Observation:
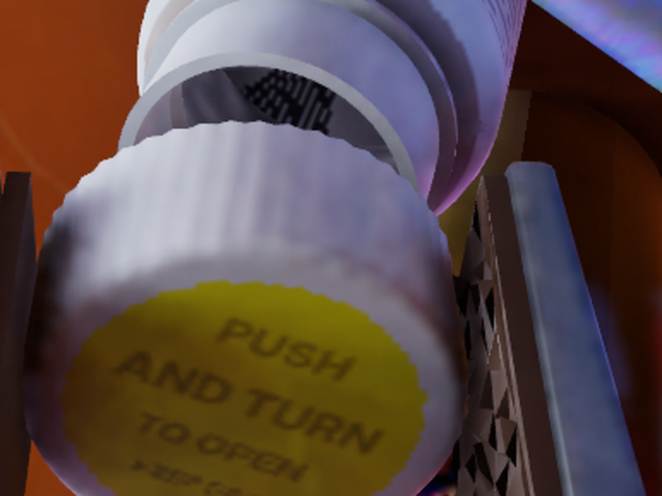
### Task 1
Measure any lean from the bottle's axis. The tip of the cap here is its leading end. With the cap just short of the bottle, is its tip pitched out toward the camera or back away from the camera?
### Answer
Out toward the camera

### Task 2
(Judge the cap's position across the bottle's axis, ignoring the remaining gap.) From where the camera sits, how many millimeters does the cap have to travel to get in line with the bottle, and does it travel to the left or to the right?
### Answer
1.9 mm, to the left

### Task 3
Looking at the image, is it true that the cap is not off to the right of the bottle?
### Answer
No

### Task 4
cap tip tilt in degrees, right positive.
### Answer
-16

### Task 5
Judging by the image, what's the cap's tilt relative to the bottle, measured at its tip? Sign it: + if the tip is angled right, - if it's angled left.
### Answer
-16°

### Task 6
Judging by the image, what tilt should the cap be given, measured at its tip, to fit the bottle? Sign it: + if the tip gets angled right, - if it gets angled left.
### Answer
16°
